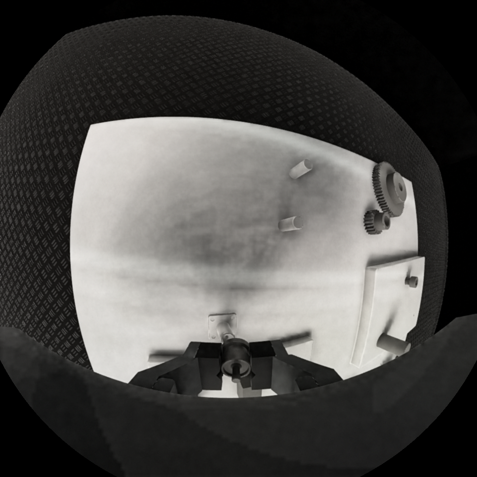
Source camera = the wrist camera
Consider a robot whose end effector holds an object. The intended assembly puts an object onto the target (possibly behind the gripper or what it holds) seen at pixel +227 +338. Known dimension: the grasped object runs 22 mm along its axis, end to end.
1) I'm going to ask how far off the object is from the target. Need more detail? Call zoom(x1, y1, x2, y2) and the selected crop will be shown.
zoom(190, 310, 290, 410)
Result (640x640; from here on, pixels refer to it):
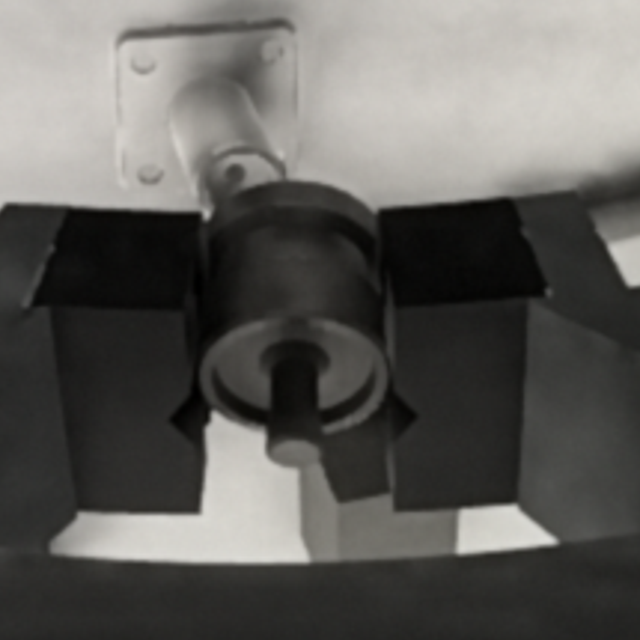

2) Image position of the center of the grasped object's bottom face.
(292, 247)

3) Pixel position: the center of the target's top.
(240, 184)

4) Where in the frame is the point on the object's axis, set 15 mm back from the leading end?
(294, 379)

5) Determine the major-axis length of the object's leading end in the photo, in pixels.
189

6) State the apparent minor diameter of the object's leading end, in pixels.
137

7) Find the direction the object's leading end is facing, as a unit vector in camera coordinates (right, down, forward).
[-0.02, -0.10, 0.99]

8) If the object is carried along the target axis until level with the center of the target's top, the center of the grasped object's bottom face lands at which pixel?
(262, 184)

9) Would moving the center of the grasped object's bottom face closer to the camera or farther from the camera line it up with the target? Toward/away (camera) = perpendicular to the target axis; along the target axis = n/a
closer

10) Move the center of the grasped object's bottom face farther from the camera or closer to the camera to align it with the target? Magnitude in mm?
1 mm closer

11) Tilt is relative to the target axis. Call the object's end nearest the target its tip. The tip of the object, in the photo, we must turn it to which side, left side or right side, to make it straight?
left

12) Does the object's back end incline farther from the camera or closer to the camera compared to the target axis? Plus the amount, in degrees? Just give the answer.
3 deg farther

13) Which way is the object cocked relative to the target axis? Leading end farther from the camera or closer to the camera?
closer
